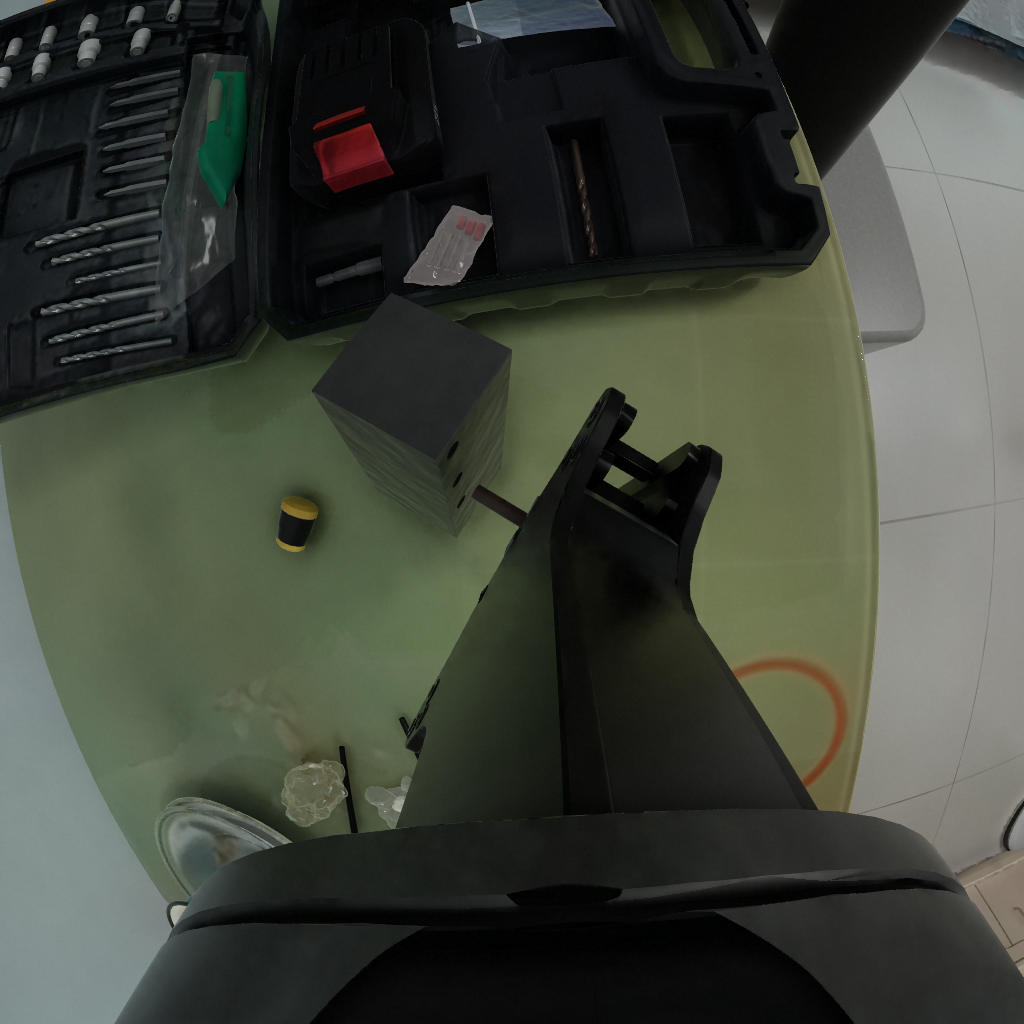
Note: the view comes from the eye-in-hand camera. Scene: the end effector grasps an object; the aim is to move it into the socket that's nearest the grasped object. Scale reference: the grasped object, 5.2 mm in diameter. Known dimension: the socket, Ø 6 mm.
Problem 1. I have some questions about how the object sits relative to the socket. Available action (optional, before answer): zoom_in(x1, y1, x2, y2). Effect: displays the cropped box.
zoom_in(420, 440, 530, 550)
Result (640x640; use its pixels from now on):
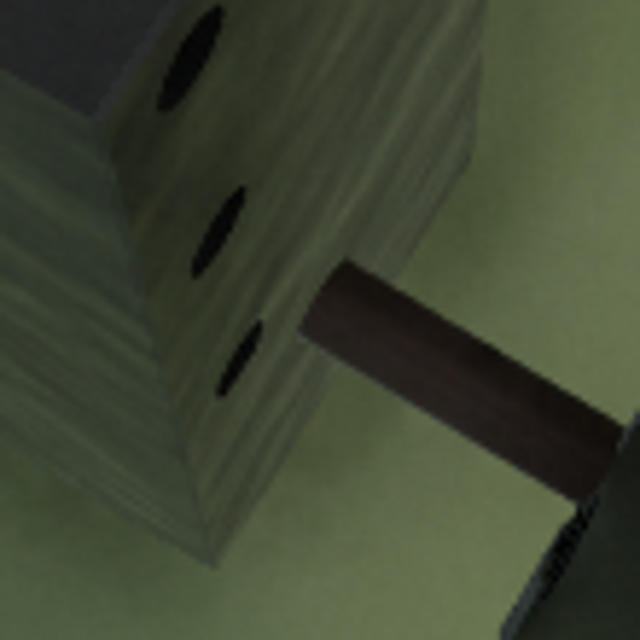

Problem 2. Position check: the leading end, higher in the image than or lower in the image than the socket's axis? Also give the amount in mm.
0.3 mm lower

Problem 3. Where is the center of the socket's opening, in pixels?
[219, 232]

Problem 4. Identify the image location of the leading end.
[321, 296]

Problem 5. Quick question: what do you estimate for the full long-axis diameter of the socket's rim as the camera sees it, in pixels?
107

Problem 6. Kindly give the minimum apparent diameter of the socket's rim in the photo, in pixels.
22

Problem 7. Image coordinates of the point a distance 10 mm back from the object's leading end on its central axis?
[473, 388]

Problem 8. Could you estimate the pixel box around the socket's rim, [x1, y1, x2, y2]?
[190, 185, 246, 278]

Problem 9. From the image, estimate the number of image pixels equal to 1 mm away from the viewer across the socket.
3.6

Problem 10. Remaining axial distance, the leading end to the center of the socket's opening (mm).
7.0 mm

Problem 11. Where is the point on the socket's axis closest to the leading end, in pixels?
[324, 292]

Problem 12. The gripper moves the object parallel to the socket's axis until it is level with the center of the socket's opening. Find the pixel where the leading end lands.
[216, 236]
